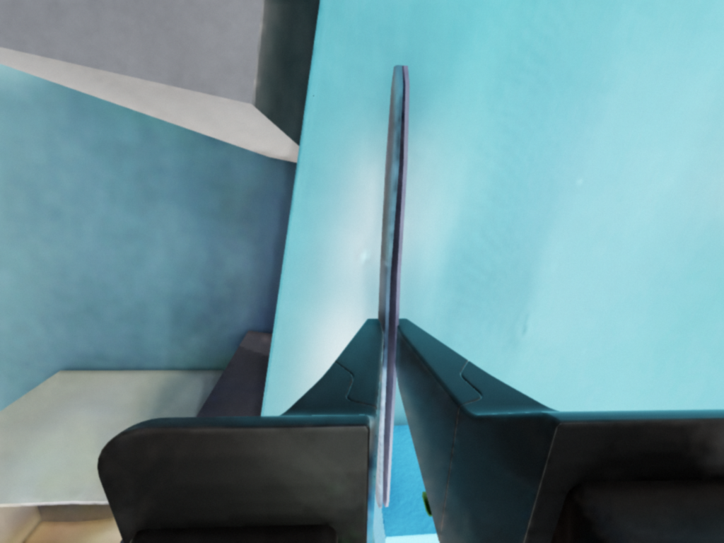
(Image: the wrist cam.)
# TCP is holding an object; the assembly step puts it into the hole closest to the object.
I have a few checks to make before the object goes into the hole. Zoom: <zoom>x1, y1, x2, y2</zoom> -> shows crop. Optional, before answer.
<zoom>270, 353, 460, 543</zoom>
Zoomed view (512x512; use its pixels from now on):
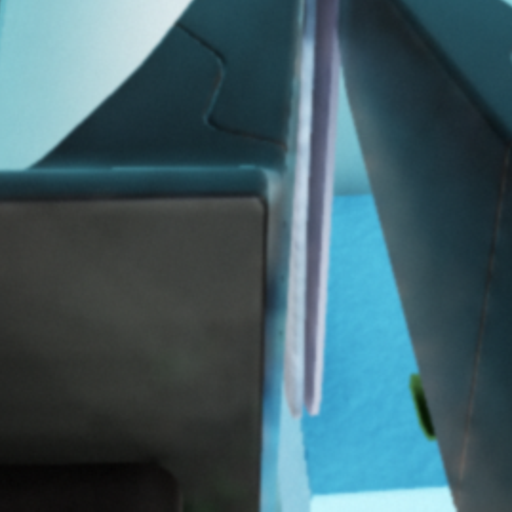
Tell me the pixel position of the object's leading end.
[299, 400]
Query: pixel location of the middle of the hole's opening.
[439, 404]
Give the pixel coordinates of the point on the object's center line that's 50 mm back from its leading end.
[311, 131]
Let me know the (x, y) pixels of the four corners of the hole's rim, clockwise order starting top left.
[410, 377], [452, 375], [471, 433], [425, 436]
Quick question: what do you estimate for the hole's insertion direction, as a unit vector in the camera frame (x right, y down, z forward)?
[-0.01, 0.96, 0.27]
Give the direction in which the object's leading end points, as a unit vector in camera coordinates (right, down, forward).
[-0.01, 0.94, 0.33]
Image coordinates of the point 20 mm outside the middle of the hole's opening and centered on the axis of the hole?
[449, 302]
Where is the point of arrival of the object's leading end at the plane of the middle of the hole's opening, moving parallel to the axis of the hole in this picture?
[298, 432]
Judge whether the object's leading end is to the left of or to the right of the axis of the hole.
Left
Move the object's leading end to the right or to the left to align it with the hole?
Right
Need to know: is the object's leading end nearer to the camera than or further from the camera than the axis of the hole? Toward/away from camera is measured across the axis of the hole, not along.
Nearer
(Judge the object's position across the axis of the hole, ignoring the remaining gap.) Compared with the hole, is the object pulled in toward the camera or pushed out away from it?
Pulled in
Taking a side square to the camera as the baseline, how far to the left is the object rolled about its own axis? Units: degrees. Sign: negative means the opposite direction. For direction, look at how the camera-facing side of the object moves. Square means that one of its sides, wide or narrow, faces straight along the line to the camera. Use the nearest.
-18.7
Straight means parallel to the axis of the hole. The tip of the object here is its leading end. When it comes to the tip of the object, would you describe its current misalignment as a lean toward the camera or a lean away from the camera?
Away
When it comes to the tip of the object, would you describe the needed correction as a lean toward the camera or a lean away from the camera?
Toward
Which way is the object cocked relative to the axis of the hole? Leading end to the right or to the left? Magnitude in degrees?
Left, 0.7°
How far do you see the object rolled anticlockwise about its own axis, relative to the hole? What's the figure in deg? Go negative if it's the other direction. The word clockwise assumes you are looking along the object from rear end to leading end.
9.1
